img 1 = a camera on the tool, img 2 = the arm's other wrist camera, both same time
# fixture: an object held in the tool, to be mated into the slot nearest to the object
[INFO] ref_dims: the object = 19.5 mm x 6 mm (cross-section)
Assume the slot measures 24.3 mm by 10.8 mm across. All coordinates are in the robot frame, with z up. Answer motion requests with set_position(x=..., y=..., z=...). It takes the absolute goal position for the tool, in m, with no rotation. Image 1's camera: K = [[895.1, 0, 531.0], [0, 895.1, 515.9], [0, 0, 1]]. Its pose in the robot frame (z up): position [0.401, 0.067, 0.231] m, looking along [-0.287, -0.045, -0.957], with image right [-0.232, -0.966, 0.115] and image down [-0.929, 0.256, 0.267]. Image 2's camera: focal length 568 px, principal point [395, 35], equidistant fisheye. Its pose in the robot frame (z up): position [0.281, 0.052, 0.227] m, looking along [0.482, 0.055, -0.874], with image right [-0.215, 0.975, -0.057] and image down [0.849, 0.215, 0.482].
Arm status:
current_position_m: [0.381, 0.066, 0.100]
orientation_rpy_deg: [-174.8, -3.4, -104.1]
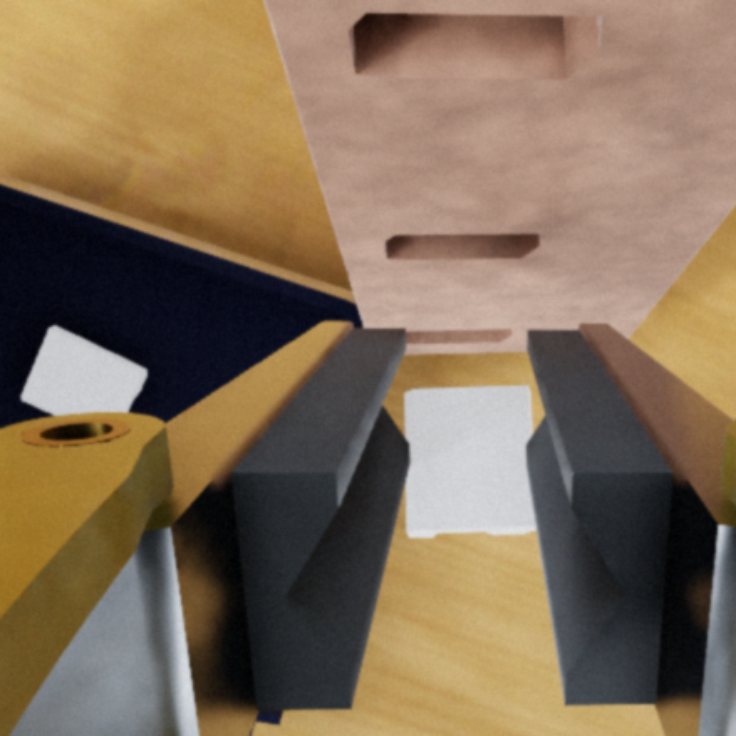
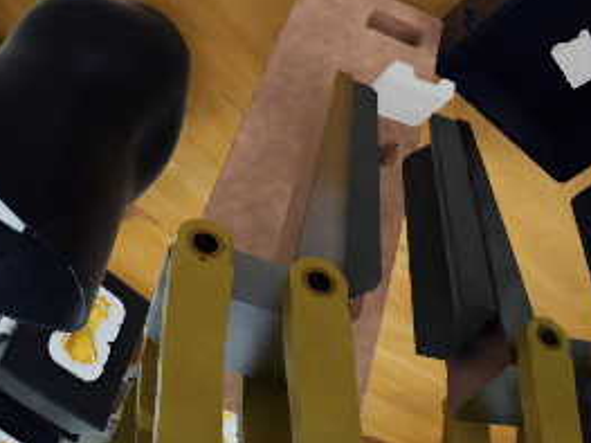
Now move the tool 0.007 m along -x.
set_position(x=0.374, y=0.066, z=0.100)

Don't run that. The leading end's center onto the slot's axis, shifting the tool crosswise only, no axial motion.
set_position(x=0.381, y=0.066, z=0.100)
